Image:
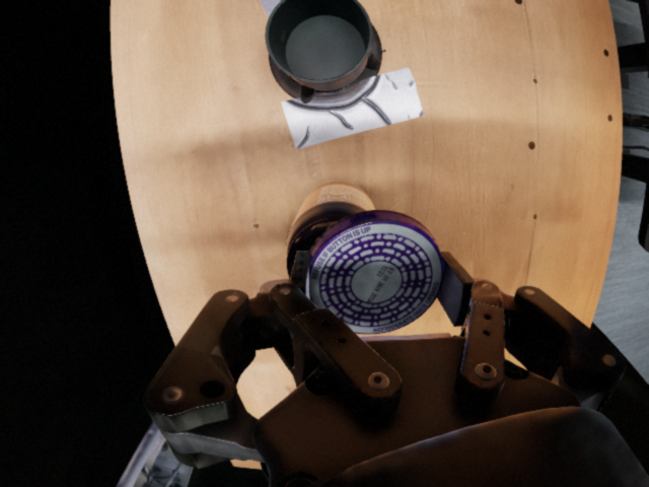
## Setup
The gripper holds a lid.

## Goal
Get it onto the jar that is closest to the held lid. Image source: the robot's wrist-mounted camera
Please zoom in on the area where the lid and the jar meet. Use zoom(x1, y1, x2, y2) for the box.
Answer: zoom(220, 120, 490, 390)
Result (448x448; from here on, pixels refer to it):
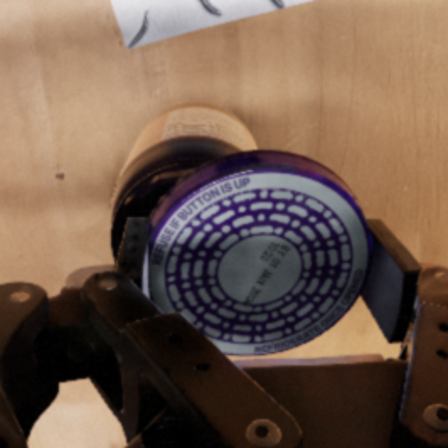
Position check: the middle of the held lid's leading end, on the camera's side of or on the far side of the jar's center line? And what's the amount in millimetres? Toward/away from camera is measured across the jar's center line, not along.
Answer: 13.8 mm to the camera's side
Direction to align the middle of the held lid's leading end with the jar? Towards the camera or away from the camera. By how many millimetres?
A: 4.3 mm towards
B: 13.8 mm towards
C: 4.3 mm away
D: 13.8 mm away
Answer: D
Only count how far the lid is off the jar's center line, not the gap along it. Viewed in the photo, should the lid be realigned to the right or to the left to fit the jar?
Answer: Left
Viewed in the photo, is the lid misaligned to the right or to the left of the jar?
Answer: Right
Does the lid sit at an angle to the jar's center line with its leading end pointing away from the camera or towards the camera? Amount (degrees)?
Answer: 9.0 degrees towards
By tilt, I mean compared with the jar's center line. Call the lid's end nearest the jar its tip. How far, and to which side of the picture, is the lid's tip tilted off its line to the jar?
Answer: 2.4° to the left
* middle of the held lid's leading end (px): (256, 254)
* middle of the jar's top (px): (192, 252)
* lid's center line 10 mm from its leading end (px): (261, 275)
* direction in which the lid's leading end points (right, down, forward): [-0.01, -0.48, 0.88]
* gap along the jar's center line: 34.8 mm
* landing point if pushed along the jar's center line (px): (247, 212)
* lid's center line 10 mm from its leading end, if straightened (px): (259, 270)
